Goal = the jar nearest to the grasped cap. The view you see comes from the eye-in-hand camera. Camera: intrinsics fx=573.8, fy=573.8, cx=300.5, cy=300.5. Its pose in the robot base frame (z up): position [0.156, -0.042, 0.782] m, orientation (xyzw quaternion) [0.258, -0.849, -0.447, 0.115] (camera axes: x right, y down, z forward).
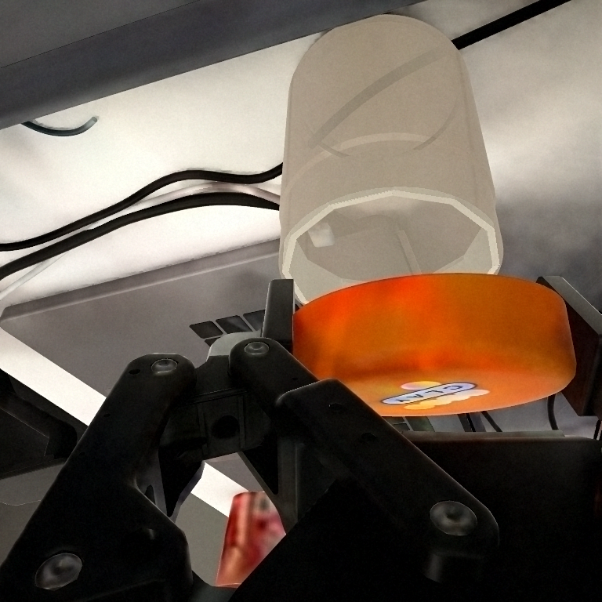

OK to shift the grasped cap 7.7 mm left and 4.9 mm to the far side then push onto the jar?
Not yet. Tilt the grasped cap's rear end 15 deg to the near side, pivoting on its leading end. Then make that move, and slide it straight on.

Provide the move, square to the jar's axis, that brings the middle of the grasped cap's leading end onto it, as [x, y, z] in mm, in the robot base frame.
[2.1, 8.9, 0.0]

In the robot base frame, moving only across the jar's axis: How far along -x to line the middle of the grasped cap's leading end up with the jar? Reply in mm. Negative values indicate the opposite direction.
-2.1

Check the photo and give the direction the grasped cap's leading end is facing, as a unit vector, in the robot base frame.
[0.17, -0.18, -0.97]
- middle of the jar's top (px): (388, 268)
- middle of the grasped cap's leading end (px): (420, 324)
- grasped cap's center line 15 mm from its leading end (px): (425, 379)
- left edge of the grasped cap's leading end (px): (290, 334)
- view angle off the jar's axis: 52 deg
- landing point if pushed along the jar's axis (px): (413, 255)
